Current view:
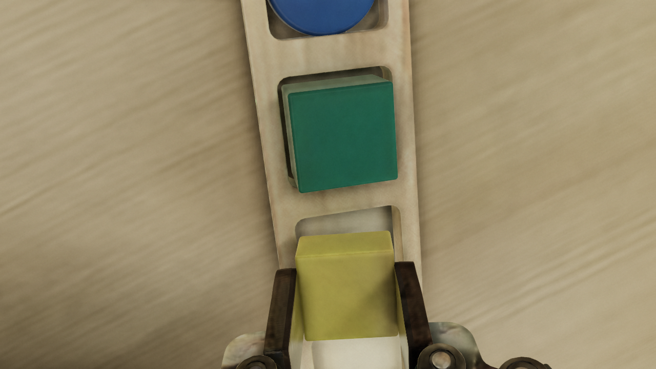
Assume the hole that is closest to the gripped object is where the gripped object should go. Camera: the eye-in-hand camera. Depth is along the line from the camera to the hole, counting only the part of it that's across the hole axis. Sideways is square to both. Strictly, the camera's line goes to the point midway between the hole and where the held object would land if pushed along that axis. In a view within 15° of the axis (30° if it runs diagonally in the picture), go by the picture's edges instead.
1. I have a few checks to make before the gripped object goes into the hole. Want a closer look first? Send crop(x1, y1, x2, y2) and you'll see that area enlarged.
crop(250, 120, 460, 330)
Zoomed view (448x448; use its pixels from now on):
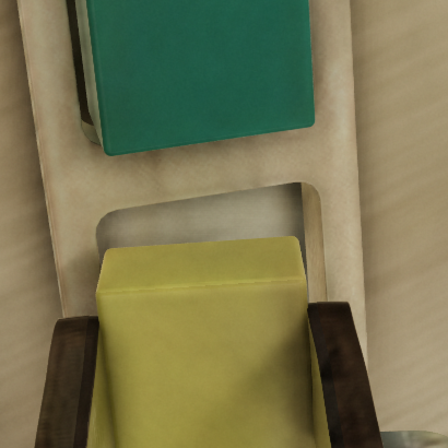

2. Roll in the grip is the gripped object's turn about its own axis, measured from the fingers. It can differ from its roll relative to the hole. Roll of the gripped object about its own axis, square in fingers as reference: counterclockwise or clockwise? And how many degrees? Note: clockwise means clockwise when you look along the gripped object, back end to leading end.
0°

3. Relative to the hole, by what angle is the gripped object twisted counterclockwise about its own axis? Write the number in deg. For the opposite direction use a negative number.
-1

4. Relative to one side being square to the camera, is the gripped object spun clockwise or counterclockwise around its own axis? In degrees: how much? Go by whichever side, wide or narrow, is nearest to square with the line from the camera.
counterclockwise, 5°

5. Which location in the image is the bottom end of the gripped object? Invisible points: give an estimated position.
(208, 327)

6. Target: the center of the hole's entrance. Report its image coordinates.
(217, 297)

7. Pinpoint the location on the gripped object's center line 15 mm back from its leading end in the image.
(208, 373)

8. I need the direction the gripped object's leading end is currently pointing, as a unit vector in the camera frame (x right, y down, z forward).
[0.04, -0.31, 0.95]

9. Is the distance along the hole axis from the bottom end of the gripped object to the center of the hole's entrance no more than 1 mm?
no

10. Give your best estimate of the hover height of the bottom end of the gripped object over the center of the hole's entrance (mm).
10.2 mm

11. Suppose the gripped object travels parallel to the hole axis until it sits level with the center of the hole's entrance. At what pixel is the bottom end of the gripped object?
(196, 301)

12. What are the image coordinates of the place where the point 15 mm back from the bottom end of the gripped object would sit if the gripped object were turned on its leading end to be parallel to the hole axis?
(228, 372)
